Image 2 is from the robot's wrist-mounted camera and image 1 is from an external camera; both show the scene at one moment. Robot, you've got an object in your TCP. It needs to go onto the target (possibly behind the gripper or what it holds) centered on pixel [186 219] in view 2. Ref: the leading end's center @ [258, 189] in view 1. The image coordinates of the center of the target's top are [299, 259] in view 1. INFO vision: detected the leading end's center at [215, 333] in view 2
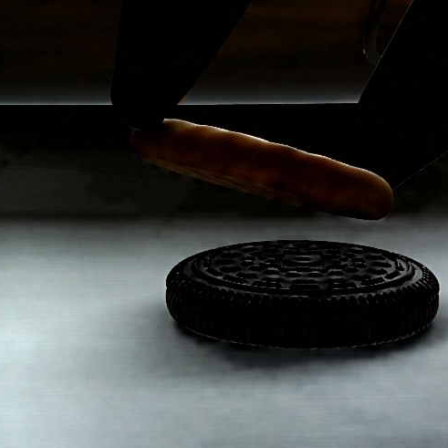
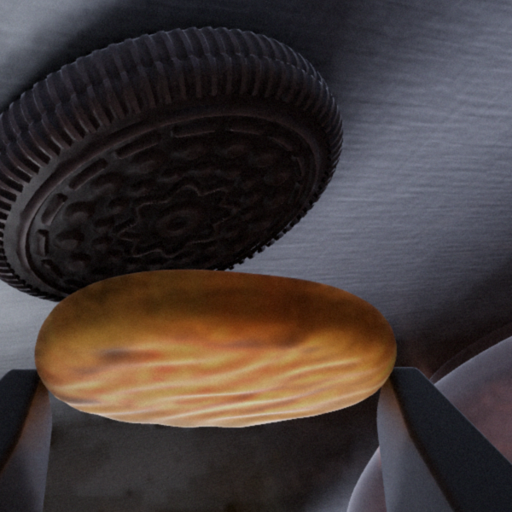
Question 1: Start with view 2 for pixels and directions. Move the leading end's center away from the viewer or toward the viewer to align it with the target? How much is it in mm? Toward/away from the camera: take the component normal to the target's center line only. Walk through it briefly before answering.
View 2: leading end at [215, 333], target at [186, 219]
View 1: leading end at [258, 189], target at [299, 259]
Let g be the gap along the axis, d the offset away from view 2's camera, and s the offset to the right in view 2
s ≈ -1.9 mm
In view 2 it looks 14.1 mm out along the axis: 0.86 g + 0.5 d + 0.01 s = 14.1
In view 1 it looks -7.0 mm across the axis (right is positive): -0.68 d - 0.74 s = -7.0
Solving: g = 9.2 mm, d = 12.4 mm
=> 12.4 mm toward
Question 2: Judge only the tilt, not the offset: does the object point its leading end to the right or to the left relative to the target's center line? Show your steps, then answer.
Leading end at [215, 333]
10 mm back along its center line: [215, 413]
If it were straight, that would be at [244, 405]
The difference has a component of 29.8 px to the left
At about 8.5 px/mm, that's 29.8 / 8.5 = 3.5 mm
Its back end leans asin(3.5 / 10) = 20° that way, so its leading end points to the right
=> right
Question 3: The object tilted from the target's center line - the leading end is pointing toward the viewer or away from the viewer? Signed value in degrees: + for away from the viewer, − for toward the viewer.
-1
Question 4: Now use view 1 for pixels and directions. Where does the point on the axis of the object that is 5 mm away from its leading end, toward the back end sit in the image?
[265, 160]
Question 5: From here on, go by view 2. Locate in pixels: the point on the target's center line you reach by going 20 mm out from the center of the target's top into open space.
[249, 371]
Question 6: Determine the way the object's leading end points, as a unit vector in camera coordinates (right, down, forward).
[-0.04, -0.93, 0.38]
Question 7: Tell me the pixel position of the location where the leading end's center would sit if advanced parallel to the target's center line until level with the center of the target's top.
[190, 271]
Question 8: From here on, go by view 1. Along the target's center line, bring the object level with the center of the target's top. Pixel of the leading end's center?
[257, 244]
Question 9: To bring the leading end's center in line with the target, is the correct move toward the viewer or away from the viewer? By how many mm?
10.5 mm toward
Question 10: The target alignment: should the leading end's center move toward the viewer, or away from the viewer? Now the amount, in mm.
10.5 mm toward
